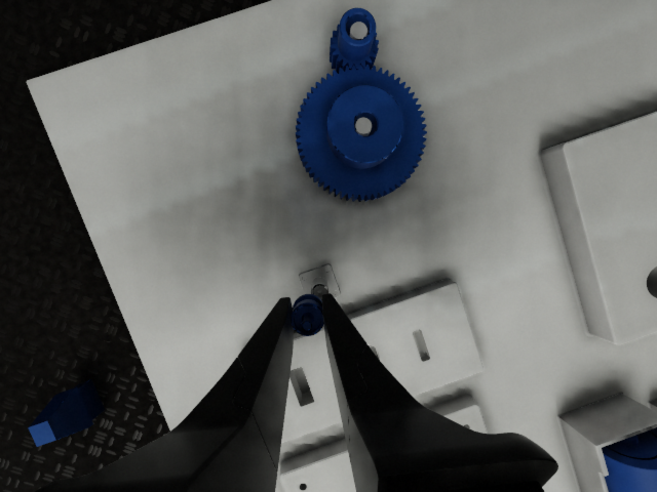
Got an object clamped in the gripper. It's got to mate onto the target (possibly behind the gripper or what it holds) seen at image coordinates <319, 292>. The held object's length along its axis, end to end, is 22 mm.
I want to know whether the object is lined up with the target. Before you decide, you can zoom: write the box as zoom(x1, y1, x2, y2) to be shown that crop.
zoom(240, 250, 350, 360)
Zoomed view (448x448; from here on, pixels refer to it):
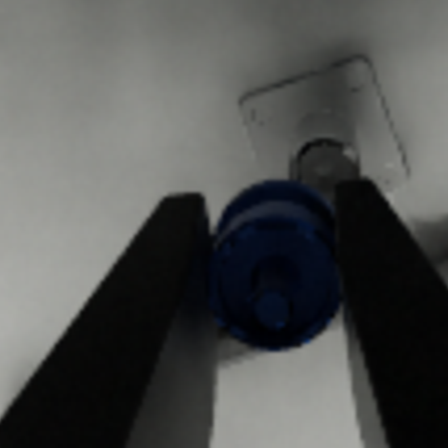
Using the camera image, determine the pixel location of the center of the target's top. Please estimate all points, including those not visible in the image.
x=324, y=171
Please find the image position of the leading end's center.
x=279, y=242
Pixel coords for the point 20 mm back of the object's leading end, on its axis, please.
x=273, y=301
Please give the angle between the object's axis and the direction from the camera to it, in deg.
15°
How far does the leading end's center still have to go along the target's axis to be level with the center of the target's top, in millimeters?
Can't tell exactly when looking along the axis: probably 0 to 10 mm. A side view would help.
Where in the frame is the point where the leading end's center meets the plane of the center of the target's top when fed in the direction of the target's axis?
x=279, y=240
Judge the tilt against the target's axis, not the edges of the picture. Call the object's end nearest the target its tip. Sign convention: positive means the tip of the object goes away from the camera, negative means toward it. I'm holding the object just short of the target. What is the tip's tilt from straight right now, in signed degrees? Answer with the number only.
2
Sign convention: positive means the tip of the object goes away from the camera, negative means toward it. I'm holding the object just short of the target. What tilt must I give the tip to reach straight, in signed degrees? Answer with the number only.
-2
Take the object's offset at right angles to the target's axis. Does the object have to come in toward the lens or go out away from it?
in
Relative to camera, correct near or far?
Near
